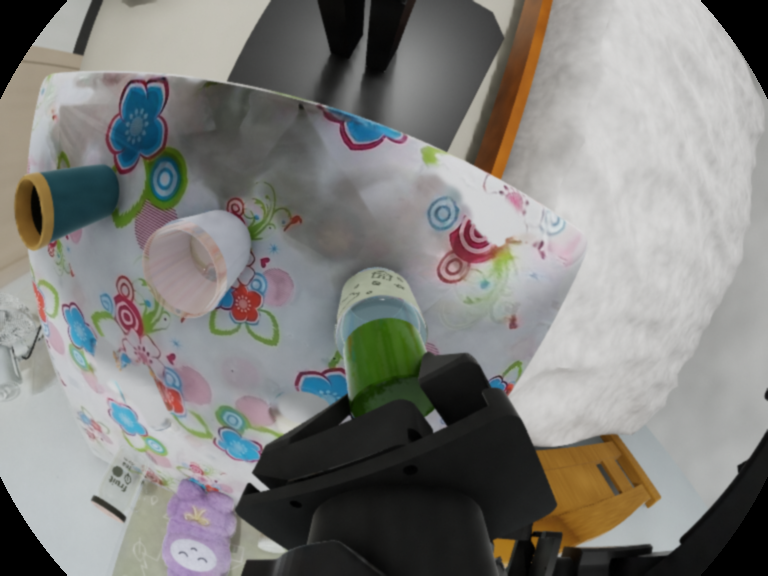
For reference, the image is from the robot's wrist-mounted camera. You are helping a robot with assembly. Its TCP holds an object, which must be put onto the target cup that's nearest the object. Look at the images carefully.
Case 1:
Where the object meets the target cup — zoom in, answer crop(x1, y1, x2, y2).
crop(260, 240, 420, 400)
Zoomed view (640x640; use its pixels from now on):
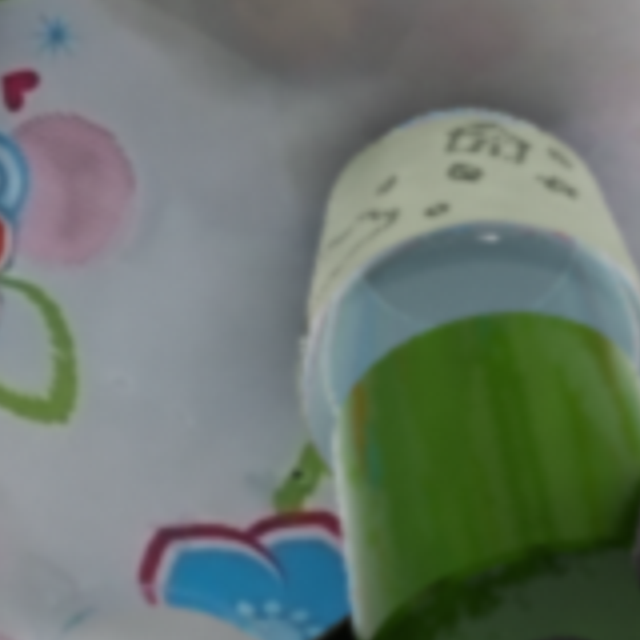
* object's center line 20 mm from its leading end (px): [515, 527]
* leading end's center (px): [492, 436]
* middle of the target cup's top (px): [487, 401]
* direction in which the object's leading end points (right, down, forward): [-0.17, -0.54, 0.82]

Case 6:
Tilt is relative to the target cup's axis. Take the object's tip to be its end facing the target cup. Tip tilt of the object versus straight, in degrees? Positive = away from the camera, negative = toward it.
-9.9°
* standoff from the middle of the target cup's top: 15.7 mm
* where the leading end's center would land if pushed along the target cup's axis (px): [485, 384]
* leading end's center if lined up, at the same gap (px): [494, 454]

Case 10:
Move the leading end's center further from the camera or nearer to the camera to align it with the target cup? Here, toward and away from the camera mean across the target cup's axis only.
further

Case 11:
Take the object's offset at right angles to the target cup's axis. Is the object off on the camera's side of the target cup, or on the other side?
the camera's side

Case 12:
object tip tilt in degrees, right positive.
-4.3
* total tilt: 10.8°
